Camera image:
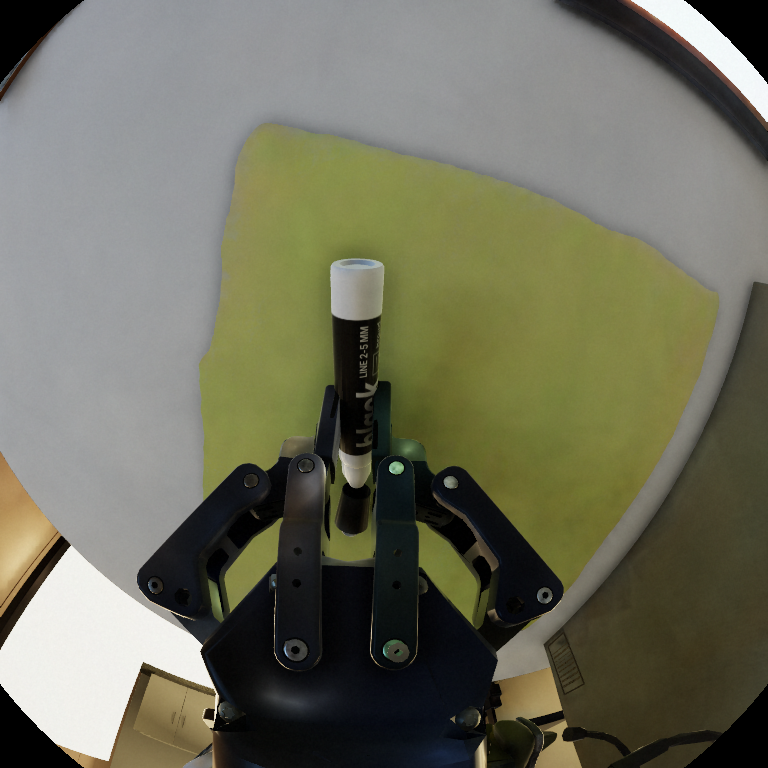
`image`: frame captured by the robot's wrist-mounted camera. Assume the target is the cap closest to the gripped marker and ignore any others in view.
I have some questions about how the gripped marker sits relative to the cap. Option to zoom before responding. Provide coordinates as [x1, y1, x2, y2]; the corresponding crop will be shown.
[300, 390, 440, 530]
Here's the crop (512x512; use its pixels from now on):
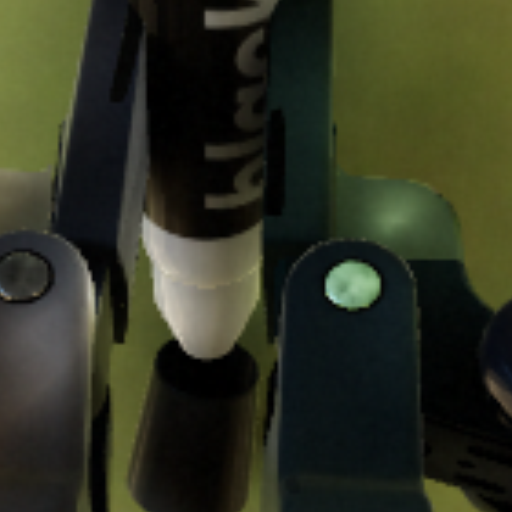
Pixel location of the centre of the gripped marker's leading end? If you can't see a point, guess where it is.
[207, 337]
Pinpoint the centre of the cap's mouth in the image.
[206, 367]
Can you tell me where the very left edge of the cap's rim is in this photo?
[155, 358]
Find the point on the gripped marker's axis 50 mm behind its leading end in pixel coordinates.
[205, 56]
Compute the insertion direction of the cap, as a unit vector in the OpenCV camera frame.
[-0.17, 0.93, 0.33]
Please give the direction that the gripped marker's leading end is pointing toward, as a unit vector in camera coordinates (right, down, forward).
[-0.05, 0.84, 0.54]
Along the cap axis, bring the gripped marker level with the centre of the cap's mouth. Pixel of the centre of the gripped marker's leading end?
[204, 353]
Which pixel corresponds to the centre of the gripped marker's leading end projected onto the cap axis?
[209, 350]
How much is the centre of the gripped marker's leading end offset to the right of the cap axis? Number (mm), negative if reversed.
-0.6
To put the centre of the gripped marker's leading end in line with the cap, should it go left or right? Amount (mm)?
Right, 0.6 mm
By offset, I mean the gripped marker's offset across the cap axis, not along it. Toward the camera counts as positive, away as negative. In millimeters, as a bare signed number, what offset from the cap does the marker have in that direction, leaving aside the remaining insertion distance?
-3.0
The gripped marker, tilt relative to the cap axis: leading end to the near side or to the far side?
Far side
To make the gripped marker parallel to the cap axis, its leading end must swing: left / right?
Left
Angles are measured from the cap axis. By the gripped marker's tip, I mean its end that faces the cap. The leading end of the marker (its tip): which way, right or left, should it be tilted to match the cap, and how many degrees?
Left, 6°
